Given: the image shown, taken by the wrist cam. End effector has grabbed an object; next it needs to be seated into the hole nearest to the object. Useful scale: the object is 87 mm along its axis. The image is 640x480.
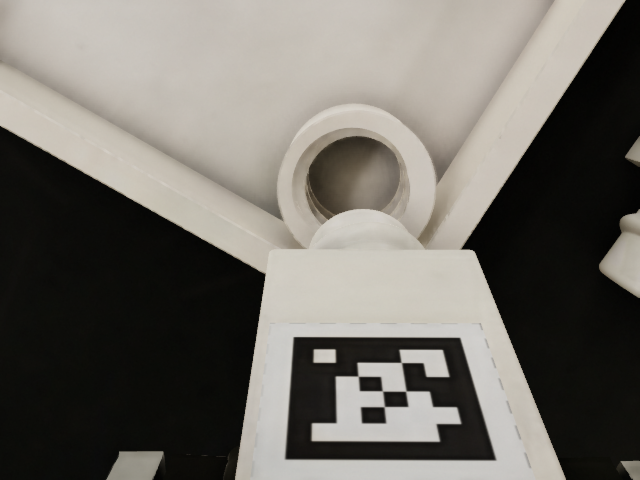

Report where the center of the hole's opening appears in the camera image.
(352, 186)

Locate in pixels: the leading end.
(361, 254)

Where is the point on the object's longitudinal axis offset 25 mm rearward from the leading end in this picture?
(368, 331)

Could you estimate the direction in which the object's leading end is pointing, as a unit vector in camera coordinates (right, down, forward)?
[0.01, -0.46, 0.89]

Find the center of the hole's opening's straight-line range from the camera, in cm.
14.3 cm

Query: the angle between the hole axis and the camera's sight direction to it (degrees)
10

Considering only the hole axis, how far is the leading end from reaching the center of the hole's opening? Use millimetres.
Hard to tell from nearly end-on: about 9 to 25 mm. A side view would settle it.

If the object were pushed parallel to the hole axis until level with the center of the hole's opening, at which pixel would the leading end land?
(358, 237)

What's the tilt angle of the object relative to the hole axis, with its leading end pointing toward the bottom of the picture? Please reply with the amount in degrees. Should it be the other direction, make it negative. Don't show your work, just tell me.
-13

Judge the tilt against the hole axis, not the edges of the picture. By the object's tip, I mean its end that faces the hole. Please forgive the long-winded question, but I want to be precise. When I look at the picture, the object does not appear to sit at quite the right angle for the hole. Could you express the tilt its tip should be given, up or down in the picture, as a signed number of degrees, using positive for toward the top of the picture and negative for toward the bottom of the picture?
-13°

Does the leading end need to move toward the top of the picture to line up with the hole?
Yes

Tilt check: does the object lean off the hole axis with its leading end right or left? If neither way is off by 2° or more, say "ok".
ok

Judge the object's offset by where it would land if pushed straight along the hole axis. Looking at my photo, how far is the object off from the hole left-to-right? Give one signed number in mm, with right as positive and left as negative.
+1.4 mm

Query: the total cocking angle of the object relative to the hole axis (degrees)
13
